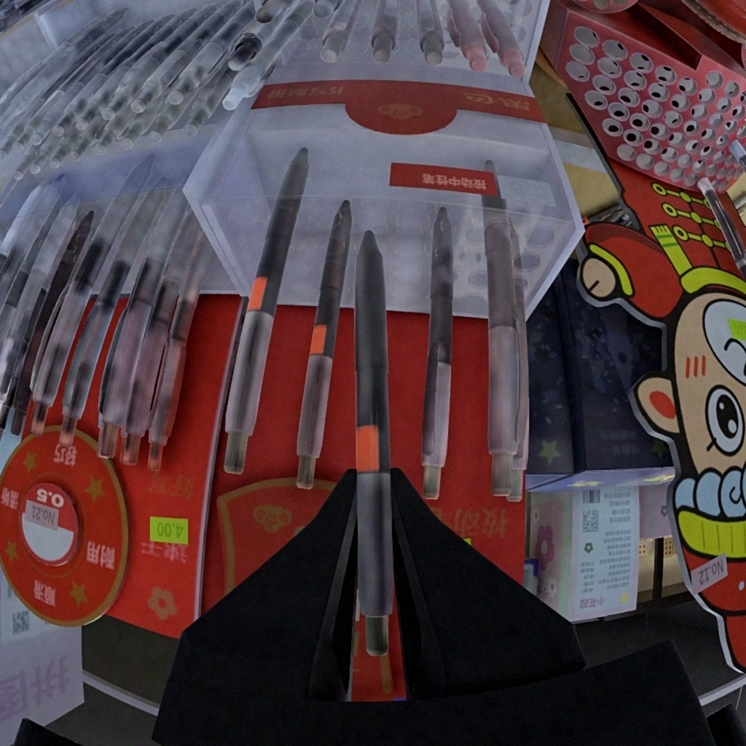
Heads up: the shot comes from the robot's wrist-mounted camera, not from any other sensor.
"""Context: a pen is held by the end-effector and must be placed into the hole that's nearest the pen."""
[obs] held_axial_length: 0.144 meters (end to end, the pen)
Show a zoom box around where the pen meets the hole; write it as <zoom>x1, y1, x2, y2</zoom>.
<zoom>330, 160, 460, 290</zoom>
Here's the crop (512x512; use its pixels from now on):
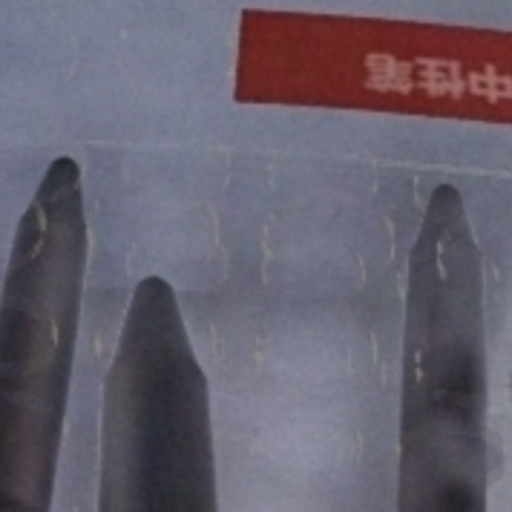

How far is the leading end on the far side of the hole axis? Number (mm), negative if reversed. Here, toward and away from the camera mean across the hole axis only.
2

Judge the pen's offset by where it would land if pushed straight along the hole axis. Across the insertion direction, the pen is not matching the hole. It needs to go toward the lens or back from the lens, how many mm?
Toward the lens, 2 mm.

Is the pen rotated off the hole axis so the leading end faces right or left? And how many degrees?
6 degrees left

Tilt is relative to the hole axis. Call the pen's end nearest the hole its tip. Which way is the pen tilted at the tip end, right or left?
Left

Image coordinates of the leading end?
(152, 283)

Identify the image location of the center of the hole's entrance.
(152, 237)

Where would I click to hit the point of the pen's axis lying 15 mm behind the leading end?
(155, 402)

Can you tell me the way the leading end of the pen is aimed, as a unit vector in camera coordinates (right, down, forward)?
[-0.02, -0.93, 0.37]

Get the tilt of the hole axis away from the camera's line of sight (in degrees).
46

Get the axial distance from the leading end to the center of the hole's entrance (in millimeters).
4

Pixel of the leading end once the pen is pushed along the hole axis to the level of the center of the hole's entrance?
(156, 254)

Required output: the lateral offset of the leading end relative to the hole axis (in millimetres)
2

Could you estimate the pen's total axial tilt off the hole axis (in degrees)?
6
